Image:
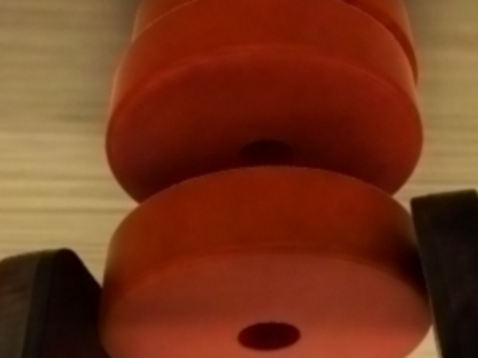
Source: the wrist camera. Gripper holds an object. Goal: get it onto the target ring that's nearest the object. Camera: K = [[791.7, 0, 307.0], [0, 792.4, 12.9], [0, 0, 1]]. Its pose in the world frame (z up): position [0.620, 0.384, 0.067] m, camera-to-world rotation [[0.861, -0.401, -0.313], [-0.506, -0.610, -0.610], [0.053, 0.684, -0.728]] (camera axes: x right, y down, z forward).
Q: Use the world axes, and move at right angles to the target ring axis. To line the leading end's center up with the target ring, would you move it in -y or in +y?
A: +y
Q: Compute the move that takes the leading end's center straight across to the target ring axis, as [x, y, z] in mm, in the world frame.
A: [5.1, 7.8, 0.0]
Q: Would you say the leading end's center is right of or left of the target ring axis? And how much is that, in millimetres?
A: 0 mm
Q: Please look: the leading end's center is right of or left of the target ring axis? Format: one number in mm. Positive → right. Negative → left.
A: 0
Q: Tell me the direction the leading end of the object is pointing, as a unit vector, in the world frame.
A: [-0.01, 0.01, -1.00]
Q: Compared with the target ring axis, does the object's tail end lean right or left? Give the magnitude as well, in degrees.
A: 1° right
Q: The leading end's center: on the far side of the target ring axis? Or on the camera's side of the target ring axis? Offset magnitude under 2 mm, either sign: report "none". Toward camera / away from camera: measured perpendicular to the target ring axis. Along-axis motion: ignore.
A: far side
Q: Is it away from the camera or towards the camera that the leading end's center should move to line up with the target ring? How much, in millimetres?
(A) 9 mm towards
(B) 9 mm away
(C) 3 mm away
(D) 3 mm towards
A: A
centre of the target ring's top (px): (266, 158)
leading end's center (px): (266, 254)
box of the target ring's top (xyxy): [105, 48, 425, 243]
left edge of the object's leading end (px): (108, 261)
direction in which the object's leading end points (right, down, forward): [-0.06, -0.69, 0.72]
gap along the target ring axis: 7 mm
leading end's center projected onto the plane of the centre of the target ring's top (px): (265, 204)
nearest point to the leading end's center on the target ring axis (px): (267, 210)
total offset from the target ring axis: 9 mm
